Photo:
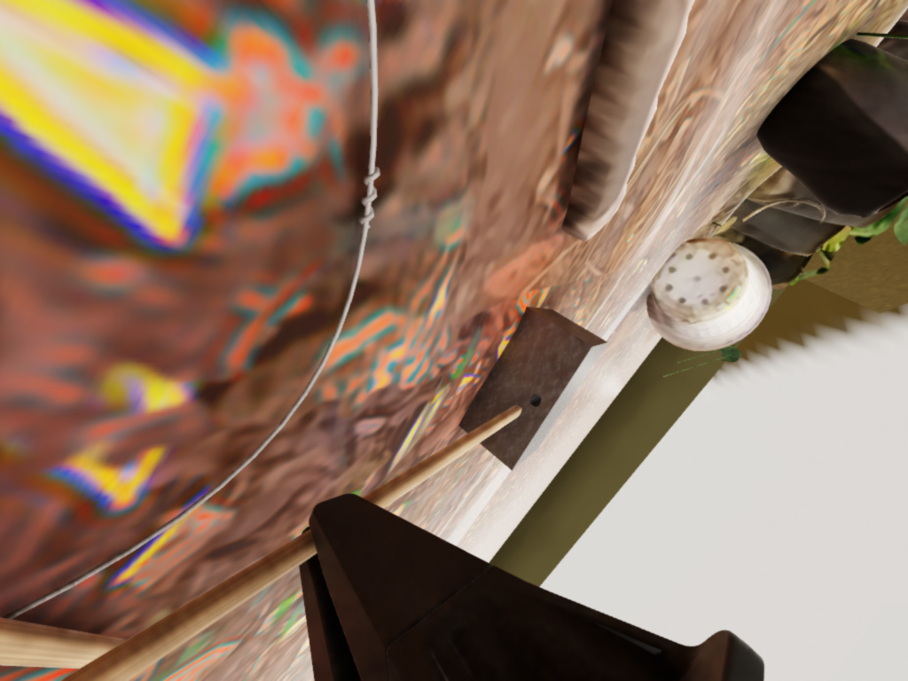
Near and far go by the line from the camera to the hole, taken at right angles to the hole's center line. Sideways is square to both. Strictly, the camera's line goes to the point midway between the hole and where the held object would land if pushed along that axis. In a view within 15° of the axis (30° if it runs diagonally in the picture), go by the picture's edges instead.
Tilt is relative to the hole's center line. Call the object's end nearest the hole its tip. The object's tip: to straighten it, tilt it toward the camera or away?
Away, by 2°.
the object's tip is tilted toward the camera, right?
yes
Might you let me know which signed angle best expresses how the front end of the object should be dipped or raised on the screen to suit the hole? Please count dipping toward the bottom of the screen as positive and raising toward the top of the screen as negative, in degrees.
+2°
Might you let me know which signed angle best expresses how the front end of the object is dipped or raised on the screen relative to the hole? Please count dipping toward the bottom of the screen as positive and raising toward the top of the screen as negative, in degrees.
-2°
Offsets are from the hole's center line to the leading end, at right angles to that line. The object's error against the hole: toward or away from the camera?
Away
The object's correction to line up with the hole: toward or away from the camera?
Toward
